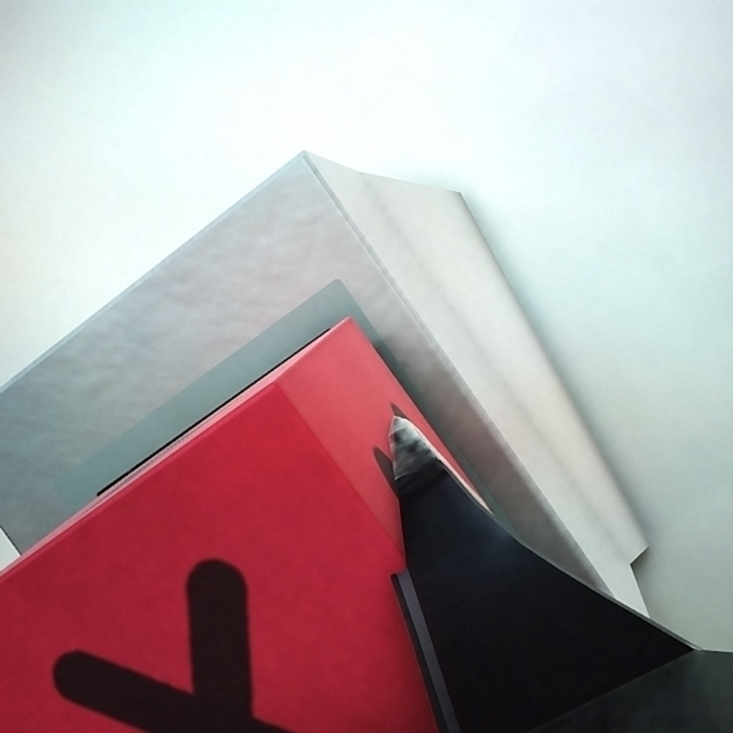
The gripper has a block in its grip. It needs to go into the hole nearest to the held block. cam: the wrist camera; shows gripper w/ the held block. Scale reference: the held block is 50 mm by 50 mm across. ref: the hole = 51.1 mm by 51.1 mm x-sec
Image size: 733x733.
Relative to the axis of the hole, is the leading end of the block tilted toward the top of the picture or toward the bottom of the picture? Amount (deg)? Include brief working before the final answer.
Leading end at (316, 535)
30 mm back along its center line: (272, 630)
If it were straight, that would be at (259, 626)
The difference has a component of 3.1 px toward the bottom of the picture
At about 7.7 px/mm, that's 3.1 / 7.7 = 0.4 mm
Its back end leans asin(0.4 / 30) = 1° that way, so its leading end points toward the top of the picture
=> up, 1°

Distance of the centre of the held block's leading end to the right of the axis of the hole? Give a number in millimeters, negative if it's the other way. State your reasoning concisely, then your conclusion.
Leading end at (316, 535), hole at (297, 540)
Gap along the axis ≈ 5.3 mm
Pushed straight in, it lands at (324, 523)
Its miss has a component of 27.5 px to the right
Scale that way ≈ 5.92 px/mm
Offset = 27.5 / 5.92 = 4.6 mm
=> +4.6

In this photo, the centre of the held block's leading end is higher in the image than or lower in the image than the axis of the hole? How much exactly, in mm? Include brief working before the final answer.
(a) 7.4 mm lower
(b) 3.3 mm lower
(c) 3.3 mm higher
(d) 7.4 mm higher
Leading end at (316, 535), hole at (297, 540)
Gap along the axis ≈ 5.3 mm
Pushed straight in, it lands at (324, 523)
Its miss has a component of 19.1 px toward the top of the picture
Scale that way ≈ 5.77 px/mm
Offset = 19.1 / 5.77 = 3.3 mm
=> c

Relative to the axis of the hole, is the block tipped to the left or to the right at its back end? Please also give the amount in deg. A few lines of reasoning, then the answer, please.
Leading end at (316, 535)
30 mm back along its center line: (272, 630)
If it were straight, that would be at (259, 626)
The difference has a component of 13.2 px to the right
At about 8.0 px/mm, that's 13.2 / 8.0 = 1.6 mm
Its back end leans asin(1.6 / 30) = 3° that way, so its leading end points to the left
=> right, 3°
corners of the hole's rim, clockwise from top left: (95, 494), (330, 327), (514, 590), (267, 732)
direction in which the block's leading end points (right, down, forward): [0.12, -0.18, 0.98]
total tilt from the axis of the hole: 3°
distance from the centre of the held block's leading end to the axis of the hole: 5.7 mm
